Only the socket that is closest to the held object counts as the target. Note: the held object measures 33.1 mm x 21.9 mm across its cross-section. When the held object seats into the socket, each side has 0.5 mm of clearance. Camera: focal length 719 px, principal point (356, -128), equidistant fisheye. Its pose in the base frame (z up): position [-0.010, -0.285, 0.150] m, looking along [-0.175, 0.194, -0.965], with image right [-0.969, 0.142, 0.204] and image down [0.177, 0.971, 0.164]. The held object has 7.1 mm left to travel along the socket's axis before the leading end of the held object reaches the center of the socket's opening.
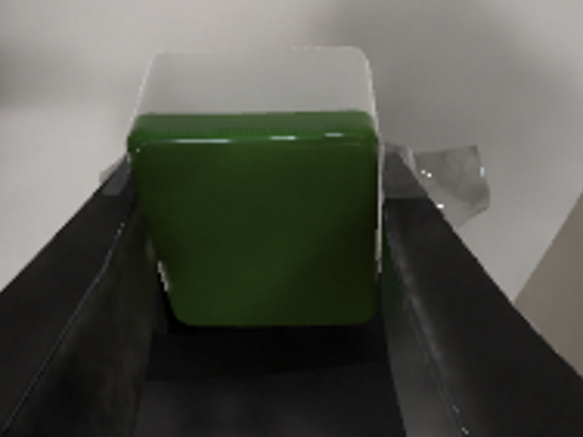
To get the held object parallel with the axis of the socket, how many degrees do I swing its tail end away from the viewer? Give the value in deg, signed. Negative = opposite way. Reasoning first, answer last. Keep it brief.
Leading end at (276, 281)
30 mm back along its center line: (260, 161)
If it were straight, that would be at (266, 138)
The difference has a component of 19.2 px toward the viewer
At about 3.42 px/mm, that's 19.2 / 3.42 = 5.6 mm
Its tail end leans asin(5.6 / 30) = 11° that way, so its leading end points away from the viewer
=> 11
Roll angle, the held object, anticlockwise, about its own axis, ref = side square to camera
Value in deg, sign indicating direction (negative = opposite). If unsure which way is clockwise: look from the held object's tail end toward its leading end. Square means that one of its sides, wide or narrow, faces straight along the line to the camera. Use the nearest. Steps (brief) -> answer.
Across its leading end, its midline runs from (184, 280) to (369, 278)
Square to the camera, that would run from (184, 289) to (367, 269)
So it's rolled about 7° clockwise
=> -7
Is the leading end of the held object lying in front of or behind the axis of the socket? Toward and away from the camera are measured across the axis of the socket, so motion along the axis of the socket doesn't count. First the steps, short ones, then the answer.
Leading end at (276, 281), socket at (245, 288)
Gap along the axis ≈ 7.1 mm
Pushed straight in, it lands at (278, 309)
Its miss has a component of 23.5 px toward the viewer
Scale that way ≈ 3.6 px/mm
Offset = 23.5 / 3.6 = 6.5 mm
=> in front
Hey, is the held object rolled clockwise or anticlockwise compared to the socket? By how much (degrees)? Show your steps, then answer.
Across its leading end, its midline runs from (184, 280) to (369, 278)
Matched to the socket, that would run from (184, 290) to (367, 268)
So it's rolled about 8° clockwise
=> 8° clockwise
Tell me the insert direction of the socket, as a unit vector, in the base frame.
[0.15, 0.99, 0.00]
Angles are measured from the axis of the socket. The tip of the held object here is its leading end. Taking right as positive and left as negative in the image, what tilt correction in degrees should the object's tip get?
-2°
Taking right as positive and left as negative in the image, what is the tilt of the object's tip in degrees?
2°
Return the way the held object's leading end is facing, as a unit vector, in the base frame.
[0.10, 0.98, -0.19]
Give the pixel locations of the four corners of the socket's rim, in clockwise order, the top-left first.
(155, 255), (326, 243), (348, 320), (151, 335)
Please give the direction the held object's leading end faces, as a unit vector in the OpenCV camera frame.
[0.01, 0.94, 0.35]
